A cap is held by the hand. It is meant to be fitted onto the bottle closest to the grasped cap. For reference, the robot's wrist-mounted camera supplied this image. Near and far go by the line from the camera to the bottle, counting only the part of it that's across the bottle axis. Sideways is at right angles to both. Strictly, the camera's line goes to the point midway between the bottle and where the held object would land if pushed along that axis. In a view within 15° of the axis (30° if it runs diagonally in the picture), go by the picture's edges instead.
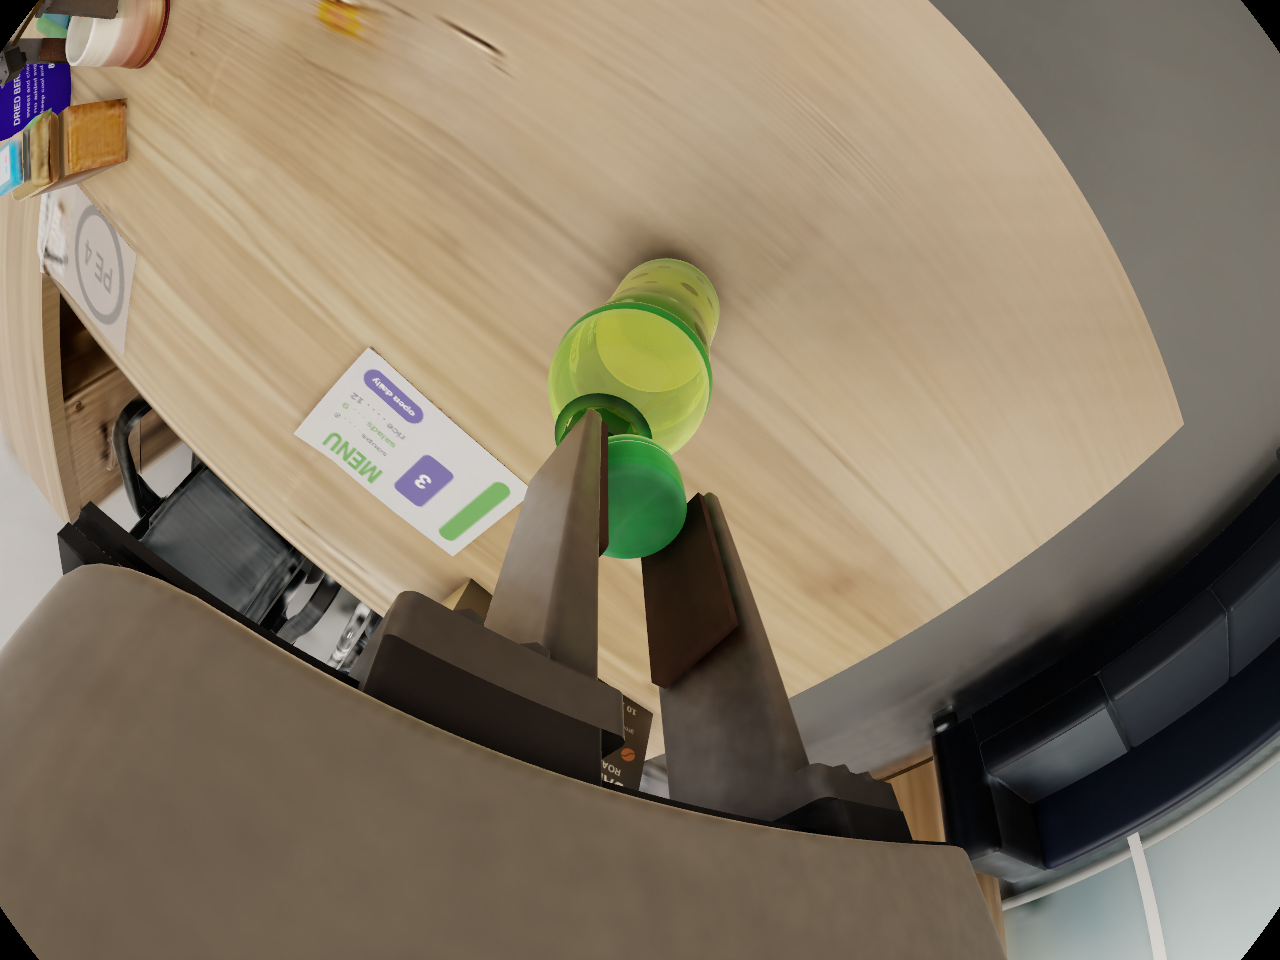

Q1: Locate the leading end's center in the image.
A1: (625, 482)

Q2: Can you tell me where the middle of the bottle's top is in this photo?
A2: (592, 460)

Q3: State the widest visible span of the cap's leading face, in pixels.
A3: 109 px

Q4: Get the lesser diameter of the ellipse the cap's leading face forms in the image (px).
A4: 92 px

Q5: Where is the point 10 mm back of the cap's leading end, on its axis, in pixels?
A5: (627, 504)

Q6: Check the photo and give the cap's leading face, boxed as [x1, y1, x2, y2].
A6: [570, 433, 679, 526]

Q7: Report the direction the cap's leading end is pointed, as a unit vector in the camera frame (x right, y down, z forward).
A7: [-0.06, -0.53, 0.85]

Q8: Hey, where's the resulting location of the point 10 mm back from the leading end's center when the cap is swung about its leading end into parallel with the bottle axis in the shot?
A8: (618, 504)

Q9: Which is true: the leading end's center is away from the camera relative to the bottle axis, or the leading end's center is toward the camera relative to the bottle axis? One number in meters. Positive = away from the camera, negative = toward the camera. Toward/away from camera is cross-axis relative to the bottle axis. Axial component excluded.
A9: -0.008

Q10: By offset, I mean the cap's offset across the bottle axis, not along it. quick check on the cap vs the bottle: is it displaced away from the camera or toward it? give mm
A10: toward the camera, 8 mm

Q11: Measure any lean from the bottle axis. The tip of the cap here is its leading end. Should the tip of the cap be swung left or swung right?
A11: It should be swung right.

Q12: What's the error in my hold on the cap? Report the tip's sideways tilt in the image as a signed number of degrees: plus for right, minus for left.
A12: -12°

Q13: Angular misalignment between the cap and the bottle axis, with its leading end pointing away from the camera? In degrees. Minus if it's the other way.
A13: 5

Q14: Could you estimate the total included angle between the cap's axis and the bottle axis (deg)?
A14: 13°
